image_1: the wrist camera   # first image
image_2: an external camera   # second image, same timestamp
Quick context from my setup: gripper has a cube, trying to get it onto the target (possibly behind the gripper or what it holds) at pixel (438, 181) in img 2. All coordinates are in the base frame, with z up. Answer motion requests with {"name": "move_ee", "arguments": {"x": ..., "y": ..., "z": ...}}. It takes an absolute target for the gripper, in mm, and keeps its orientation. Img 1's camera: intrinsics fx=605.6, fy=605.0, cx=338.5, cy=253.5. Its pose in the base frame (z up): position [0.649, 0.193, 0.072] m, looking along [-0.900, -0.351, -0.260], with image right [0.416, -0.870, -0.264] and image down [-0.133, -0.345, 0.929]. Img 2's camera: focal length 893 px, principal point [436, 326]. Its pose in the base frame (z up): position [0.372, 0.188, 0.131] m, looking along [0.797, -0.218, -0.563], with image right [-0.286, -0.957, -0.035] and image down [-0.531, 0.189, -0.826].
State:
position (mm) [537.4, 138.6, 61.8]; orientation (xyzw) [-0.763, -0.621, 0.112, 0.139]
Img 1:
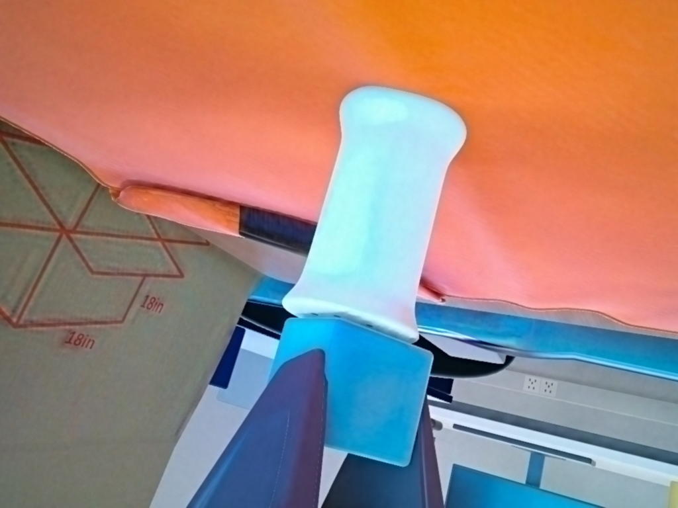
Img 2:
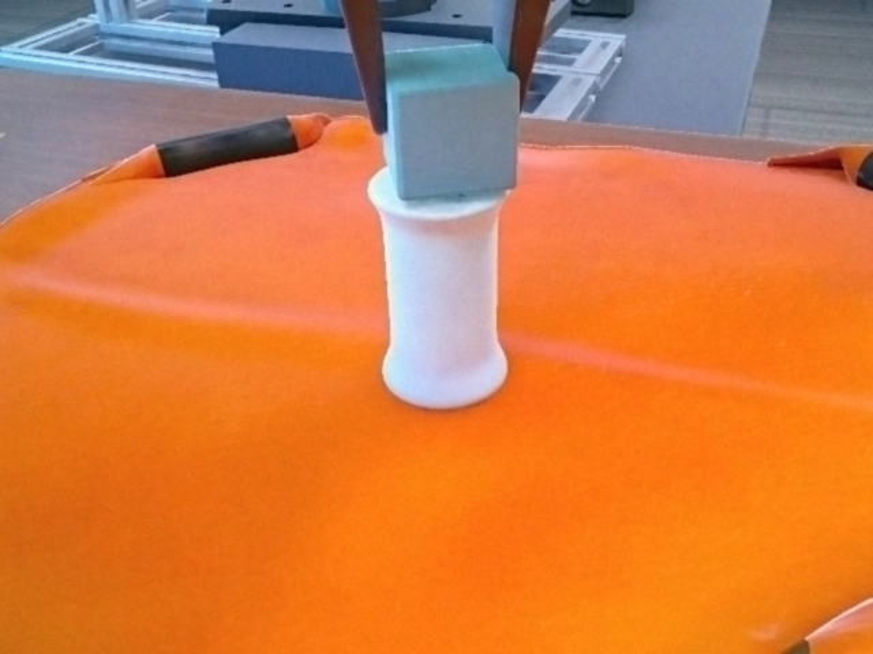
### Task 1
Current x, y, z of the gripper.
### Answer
[537.4, 138.6, 61.8]
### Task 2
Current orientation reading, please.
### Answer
[-0.763, -0.621, 0.112, 0.139]
